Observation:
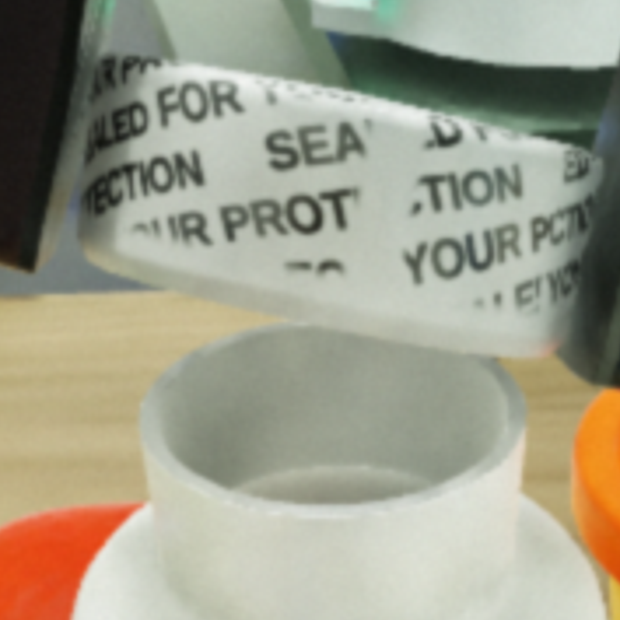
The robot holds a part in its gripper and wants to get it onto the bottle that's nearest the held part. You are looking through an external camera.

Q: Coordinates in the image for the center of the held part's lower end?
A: (320, 309)

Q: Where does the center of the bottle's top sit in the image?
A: (332, 407)

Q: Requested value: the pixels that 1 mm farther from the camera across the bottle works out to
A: 6.3

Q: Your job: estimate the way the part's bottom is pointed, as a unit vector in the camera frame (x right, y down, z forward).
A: [-0.19, 0.98, 0.07]

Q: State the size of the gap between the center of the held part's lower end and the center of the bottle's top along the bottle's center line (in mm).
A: 10

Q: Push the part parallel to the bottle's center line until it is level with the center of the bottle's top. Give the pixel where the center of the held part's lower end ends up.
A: (323, 419)

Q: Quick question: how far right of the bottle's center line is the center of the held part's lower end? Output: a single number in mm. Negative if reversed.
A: -1

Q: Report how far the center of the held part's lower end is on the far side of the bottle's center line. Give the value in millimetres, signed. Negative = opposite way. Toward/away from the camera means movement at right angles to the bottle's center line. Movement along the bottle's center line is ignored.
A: -2

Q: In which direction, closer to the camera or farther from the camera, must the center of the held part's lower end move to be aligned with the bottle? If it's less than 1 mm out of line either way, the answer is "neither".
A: farther

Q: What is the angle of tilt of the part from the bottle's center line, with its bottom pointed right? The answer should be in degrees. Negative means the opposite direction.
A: -12.3

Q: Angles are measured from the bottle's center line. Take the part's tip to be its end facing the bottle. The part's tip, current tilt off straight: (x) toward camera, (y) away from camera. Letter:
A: x

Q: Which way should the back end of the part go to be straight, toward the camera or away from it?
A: Toward the camera, by 23.1°.

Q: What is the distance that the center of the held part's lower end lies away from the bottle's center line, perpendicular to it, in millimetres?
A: 2
